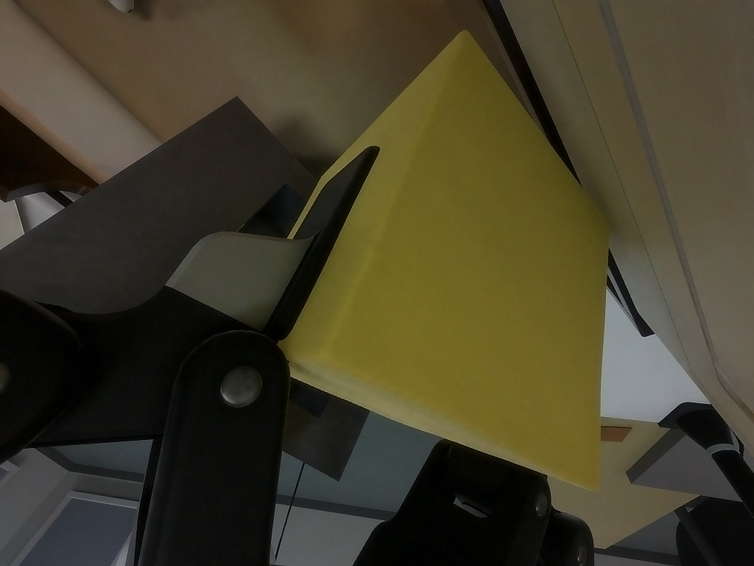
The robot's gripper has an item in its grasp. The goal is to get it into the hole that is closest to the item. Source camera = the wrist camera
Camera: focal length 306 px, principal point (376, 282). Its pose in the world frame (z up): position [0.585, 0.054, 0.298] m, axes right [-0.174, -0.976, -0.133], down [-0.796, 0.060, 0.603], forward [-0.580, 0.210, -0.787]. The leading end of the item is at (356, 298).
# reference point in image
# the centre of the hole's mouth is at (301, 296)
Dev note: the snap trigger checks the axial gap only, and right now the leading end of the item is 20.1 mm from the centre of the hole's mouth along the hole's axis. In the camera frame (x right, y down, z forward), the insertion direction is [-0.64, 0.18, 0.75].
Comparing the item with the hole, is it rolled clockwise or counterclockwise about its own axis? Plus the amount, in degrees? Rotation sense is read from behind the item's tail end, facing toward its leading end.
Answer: Counterclockwise, 9 deg
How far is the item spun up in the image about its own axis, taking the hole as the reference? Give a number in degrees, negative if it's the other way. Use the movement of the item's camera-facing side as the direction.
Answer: -9
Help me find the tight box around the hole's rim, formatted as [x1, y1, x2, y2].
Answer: [154, 181, 389, 419]
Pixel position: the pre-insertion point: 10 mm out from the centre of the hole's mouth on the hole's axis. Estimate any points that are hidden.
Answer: (315, 292)
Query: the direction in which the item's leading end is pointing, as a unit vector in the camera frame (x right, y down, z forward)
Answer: [-0.56, 0.15, 0.81]
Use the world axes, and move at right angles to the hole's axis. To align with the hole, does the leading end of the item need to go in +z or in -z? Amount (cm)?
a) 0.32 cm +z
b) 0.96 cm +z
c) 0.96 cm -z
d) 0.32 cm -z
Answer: a
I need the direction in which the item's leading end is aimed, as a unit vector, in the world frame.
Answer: [-0.50, 0.73, -0.47]
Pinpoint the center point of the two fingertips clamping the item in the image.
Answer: (449, 241)
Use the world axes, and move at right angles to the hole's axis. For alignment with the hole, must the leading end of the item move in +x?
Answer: Yes
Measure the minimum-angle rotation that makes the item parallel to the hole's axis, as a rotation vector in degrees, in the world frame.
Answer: [4, 1, -3]
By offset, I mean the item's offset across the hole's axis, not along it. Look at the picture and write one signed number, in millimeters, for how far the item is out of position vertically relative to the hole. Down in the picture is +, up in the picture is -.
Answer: +6.0 mm
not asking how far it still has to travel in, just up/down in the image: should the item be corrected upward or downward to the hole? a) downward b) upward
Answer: b
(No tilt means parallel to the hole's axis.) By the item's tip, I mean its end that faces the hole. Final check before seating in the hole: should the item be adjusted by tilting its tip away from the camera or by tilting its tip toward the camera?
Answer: It should be adjusted by tilting its tip 5° toward the camera.
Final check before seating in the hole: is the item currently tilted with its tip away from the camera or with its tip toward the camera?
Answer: It is tilted with its tip 5° away from the camera.
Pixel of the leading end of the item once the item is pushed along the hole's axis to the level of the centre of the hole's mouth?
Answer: (326, 306)
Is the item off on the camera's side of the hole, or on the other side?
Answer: the other side
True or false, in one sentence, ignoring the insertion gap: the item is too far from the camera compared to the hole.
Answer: True, it is too far from the camera.
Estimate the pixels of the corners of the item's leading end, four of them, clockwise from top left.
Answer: (321, 176), (439, 269), (391, 419), (221, 347)
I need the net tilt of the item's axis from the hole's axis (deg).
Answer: 5 deg
